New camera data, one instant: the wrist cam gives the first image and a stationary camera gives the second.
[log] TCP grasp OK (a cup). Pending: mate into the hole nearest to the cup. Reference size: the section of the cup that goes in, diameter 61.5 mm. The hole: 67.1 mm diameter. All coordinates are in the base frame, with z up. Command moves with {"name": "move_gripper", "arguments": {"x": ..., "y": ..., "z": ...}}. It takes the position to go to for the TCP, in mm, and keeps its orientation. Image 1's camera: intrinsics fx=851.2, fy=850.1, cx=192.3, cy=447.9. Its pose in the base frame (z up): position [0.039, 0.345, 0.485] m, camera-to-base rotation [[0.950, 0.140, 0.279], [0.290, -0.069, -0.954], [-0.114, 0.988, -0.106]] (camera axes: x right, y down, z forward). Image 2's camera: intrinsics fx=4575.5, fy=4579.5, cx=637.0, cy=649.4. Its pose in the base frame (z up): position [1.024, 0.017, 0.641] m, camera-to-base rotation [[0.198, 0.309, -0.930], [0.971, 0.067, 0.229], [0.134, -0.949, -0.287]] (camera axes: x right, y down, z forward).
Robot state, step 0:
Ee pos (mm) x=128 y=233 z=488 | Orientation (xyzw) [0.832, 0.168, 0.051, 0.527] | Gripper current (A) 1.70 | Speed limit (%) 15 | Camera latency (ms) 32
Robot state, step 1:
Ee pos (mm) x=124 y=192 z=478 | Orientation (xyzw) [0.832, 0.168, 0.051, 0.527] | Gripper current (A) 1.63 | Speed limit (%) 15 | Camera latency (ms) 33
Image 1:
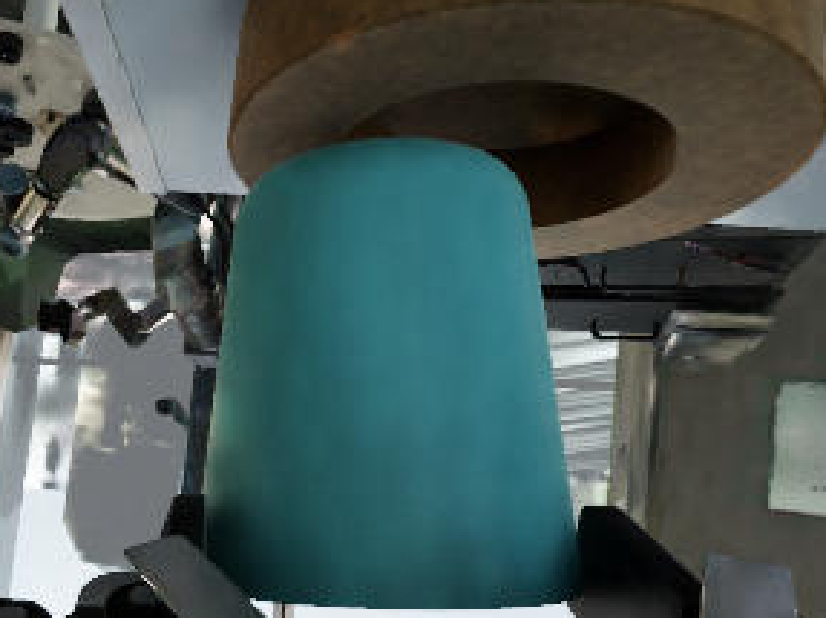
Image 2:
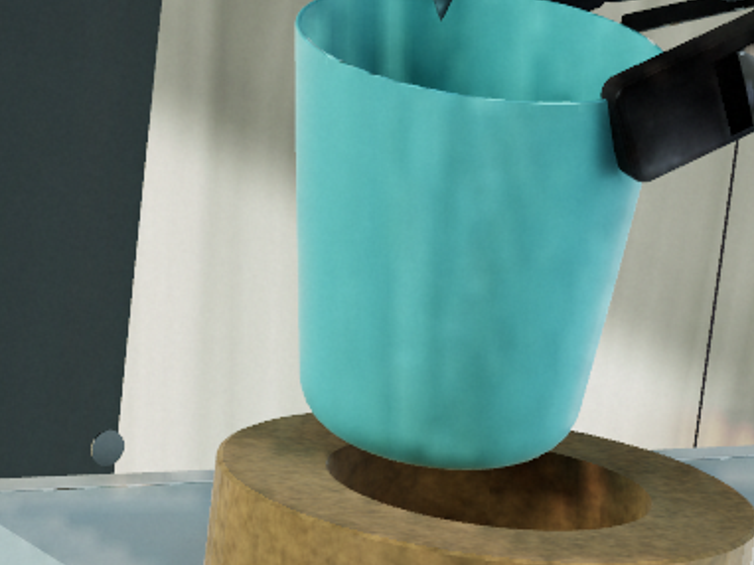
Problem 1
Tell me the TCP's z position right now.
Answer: 478 mm

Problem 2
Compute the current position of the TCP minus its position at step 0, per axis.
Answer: x=-4 y=-41 z=-10
